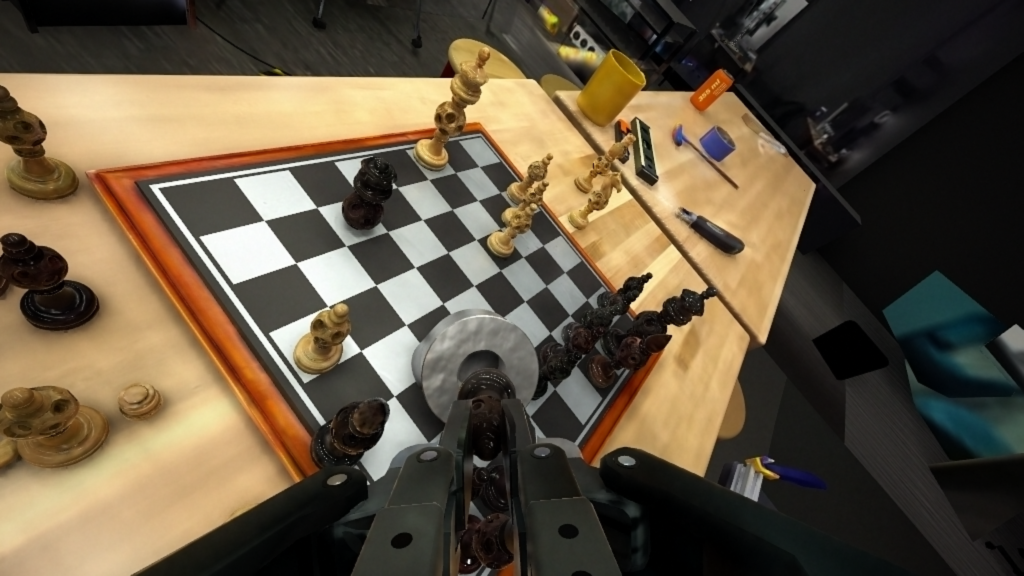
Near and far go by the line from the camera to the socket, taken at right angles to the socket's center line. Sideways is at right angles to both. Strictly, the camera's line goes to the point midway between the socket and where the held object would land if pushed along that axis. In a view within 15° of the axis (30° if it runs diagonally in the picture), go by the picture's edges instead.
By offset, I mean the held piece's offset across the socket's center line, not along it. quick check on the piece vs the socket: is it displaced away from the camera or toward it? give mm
toward the camera, 4.7 mm
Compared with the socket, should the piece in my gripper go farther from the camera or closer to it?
It should go farther from the camera.
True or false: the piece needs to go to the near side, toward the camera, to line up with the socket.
False
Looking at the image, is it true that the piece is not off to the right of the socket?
Yes
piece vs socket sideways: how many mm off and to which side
3.3 mm, left
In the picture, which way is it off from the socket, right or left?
left
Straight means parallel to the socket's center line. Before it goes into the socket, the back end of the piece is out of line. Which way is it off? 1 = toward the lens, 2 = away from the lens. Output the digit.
1
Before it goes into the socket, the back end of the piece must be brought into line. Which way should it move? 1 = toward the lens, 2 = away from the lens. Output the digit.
2
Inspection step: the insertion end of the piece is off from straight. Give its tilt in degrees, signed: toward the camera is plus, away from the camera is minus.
-9°
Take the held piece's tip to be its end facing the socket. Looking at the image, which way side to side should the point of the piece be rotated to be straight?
Left
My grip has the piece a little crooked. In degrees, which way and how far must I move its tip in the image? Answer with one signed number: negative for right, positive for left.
6°
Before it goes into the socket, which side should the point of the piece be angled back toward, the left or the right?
It should be angled back toward the left.
